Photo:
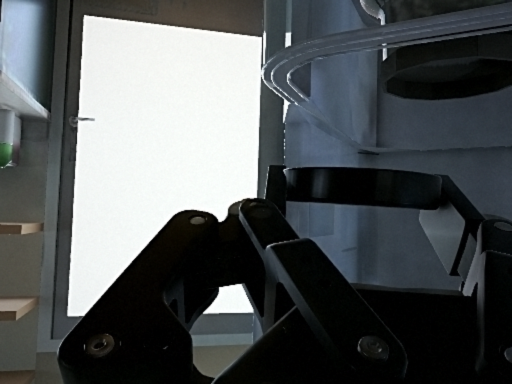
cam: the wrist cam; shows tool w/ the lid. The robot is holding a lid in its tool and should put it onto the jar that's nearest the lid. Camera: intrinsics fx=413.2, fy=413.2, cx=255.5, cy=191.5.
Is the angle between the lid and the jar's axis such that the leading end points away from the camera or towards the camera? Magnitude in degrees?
1° towards
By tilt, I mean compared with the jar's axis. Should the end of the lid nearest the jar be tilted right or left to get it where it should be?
left
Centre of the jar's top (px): (450,82)
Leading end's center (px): (358,174)
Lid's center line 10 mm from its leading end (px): (356,200)
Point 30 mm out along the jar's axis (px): (449,159)
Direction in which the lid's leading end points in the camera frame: [0.06, -1.00, 0.02]
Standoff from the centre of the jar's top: 37.1 mm
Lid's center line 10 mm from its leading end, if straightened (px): (357,200)
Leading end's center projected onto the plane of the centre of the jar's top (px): (360,79)
